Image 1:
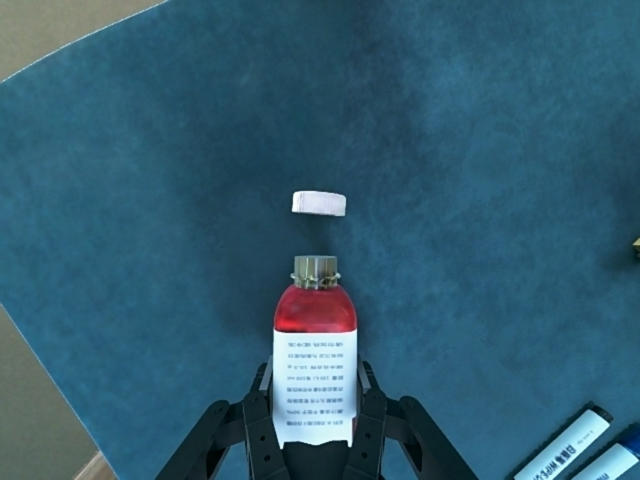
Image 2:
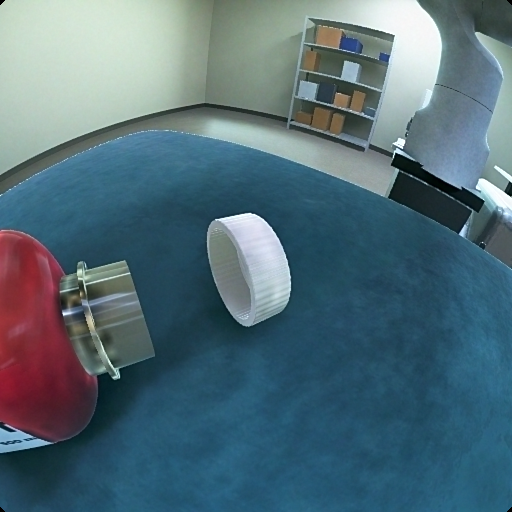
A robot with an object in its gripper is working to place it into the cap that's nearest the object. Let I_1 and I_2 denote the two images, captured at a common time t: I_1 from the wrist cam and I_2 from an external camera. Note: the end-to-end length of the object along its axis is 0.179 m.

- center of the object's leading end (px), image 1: x=315, y=256
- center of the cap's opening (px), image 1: x=318, y=213
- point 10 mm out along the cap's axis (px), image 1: x=317, y=226
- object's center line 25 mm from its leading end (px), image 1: x=315, y=288
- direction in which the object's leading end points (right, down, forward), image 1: [0.01, -1.00, 0.02]
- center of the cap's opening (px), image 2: x=227, y=274
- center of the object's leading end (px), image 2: x=137, y=308
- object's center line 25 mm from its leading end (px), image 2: x=68, y=329
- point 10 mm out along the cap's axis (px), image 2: x=201, y=283
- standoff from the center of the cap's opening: 33.6 mm
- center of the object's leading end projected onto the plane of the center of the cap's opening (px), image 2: x=227, y=279
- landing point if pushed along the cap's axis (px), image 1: x=319, y=213
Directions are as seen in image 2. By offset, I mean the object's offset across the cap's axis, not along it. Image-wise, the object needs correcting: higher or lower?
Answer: Higher
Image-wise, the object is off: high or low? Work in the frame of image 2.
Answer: Low
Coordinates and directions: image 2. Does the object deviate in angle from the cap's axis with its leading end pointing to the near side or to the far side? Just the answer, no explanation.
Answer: far side
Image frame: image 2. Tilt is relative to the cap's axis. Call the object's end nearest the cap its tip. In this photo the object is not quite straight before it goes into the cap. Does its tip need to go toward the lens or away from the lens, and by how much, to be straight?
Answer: Toward the lens, 8°
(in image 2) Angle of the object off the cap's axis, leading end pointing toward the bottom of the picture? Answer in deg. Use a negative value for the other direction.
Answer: +1
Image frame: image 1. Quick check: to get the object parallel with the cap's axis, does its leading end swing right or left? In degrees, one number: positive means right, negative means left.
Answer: +4
